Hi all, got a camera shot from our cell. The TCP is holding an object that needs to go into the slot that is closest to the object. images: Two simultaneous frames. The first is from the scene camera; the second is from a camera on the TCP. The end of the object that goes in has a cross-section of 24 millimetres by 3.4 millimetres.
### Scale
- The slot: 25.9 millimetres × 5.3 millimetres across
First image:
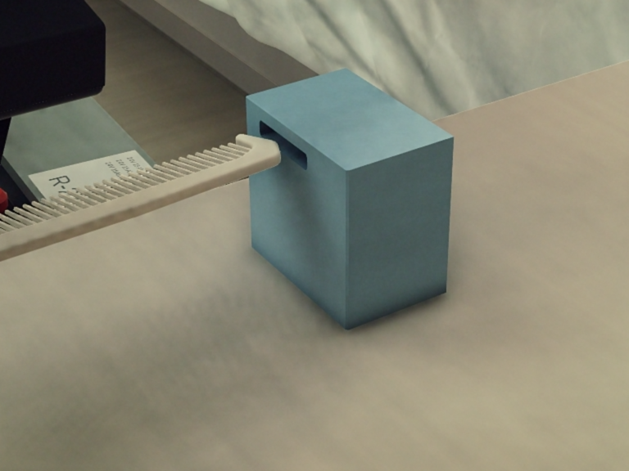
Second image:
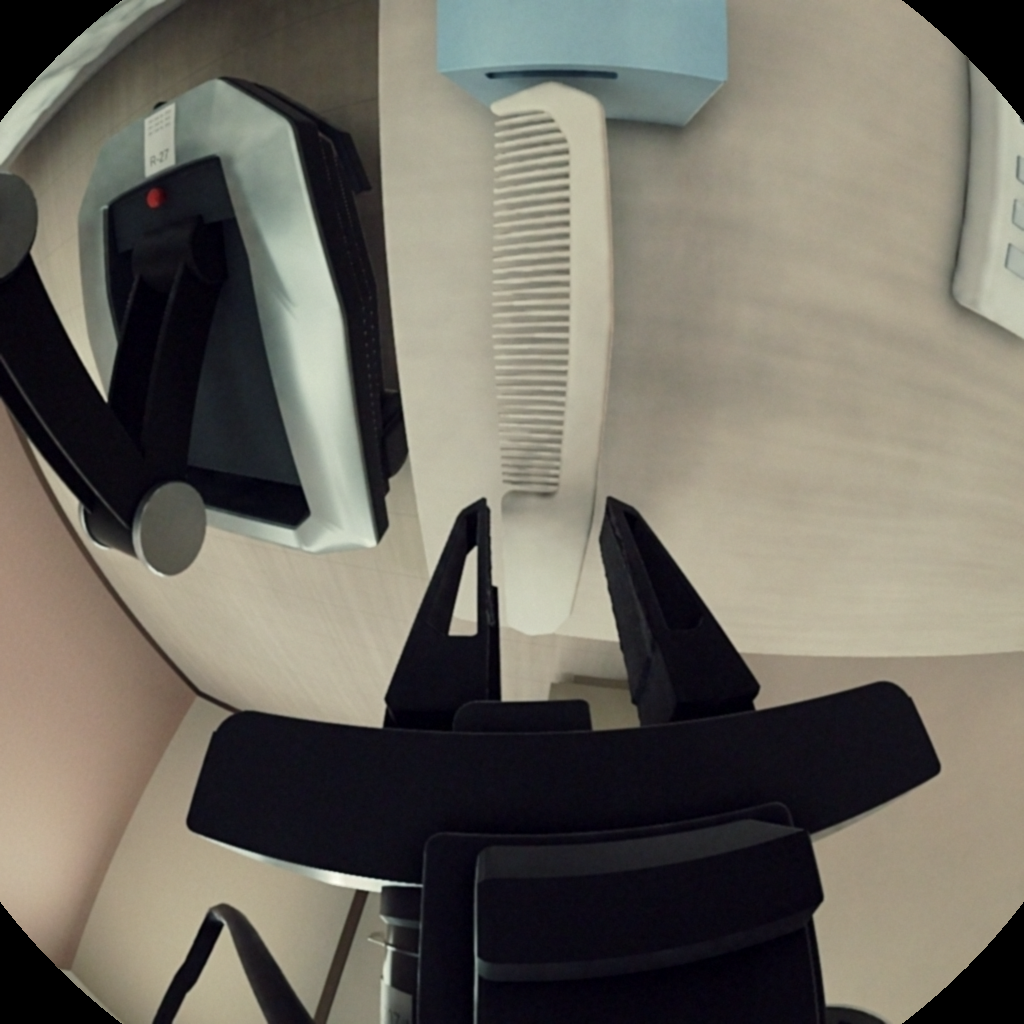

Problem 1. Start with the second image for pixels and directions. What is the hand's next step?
Roll the object 8° clockwise, as seen from its rear end. Then slide it straight in.

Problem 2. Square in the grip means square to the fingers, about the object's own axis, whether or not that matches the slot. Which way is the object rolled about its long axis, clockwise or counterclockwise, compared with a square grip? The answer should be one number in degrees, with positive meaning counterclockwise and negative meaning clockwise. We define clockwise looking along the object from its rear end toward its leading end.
20
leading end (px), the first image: [275, 145]
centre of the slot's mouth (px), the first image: [282, 144]
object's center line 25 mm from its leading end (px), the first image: [197, 169]
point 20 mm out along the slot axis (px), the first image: [221, 163]
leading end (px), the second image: [550, 82]
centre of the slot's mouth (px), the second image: [550, 73]
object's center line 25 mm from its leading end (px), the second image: [549, 194]
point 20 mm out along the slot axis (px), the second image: [550, 160]
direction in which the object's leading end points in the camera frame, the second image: [0.00, -0.77, -0.63]
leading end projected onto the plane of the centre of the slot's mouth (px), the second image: [550, 72]
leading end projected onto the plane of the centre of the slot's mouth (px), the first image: [282, 143]
